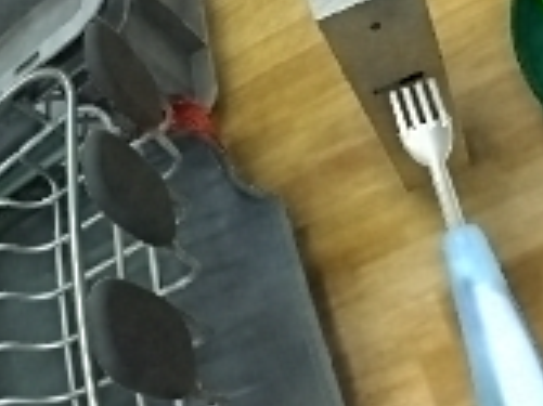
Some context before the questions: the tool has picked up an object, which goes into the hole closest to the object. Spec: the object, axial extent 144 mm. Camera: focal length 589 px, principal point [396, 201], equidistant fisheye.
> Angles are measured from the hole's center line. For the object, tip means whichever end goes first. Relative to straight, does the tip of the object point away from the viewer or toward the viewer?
toward

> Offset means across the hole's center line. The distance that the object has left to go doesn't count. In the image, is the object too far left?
No

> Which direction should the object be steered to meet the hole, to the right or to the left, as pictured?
It should be steered to the left.

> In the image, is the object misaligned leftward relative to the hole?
No

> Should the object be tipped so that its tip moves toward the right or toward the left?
Its tip should move toward the left.
